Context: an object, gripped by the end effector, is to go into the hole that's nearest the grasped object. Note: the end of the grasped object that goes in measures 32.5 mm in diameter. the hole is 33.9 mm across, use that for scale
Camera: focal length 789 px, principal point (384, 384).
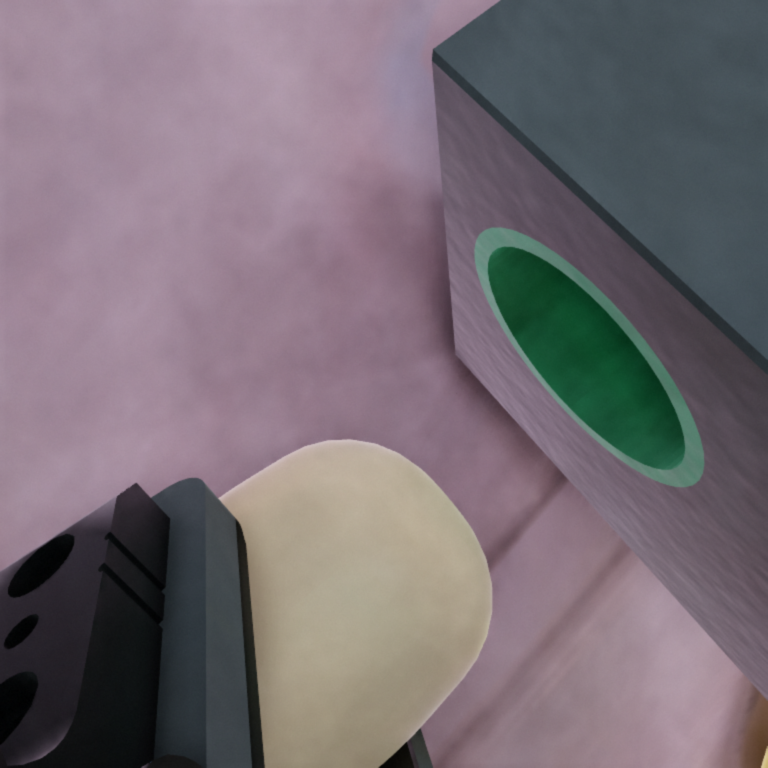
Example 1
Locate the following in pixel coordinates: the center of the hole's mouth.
(578, 360)
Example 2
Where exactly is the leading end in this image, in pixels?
(446, 500)
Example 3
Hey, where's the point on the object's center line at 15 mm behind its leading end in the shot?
(346, 585)
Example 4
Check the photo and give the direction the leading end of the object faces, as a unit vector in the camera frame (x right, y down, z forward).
[0.77, -0.62, 0.14]
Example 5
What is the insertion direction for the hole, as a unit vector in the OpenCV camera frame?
[0.78, -0.61, 0.11]
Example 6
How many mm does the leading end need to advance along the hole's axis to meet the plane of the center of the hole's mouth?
24 mm
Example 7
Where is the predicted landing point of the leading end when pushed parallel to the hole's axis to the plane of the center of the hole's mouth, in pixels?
(599, 377)
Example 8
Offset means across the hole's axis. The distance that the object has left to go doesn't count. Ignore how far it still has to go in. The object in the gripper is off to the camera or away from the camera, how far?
To the camera, 2 mm.
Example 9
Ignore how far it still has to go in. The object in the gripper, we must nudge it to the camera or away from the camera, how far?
Away from the camera, 2 mm.
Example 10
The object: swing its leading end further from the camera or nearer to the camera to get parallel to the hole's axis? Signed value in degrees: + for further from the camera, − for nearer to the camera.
-1
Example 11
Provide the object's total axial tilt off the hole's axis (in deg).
2
